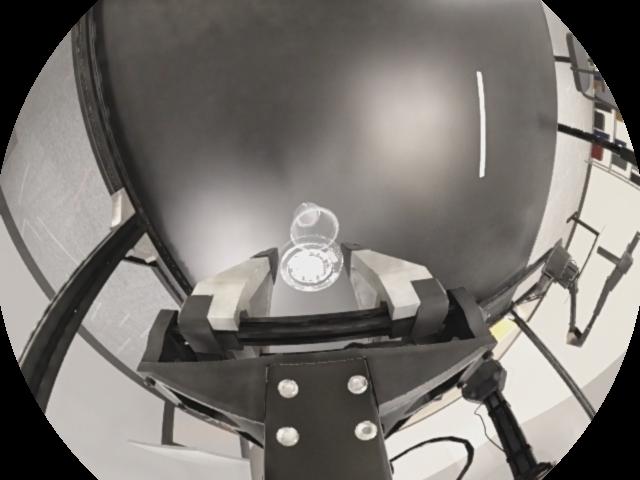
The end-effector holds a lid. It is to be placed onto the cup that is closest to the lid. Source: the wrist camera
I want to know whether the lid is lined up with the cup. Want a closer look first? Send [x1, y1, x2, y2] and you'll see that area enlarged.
[230, 180, 350, 300]
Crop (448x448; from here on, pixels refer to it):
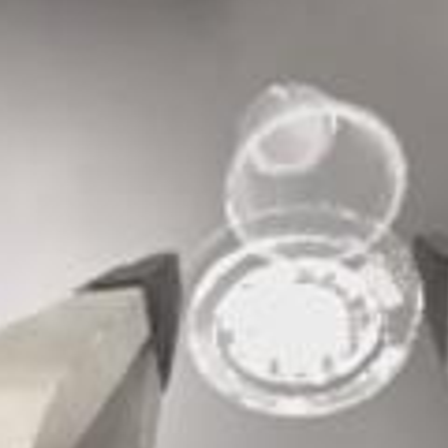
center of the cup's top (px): (317, 190)
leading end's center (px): (299, 309)
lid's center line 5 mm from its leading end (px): (300, 324)
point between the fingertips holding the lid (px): (295, 254)
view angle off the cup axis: 30 degrees
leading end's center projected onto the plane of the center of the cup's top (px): (265, 213)
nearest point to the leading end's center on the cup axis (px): (362, 281)
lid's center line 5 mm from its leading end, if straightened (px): (305, 324)

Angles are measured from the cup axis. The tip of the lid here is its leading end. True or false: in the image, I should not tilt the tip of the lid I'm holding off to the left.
False
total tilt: 9 degrees
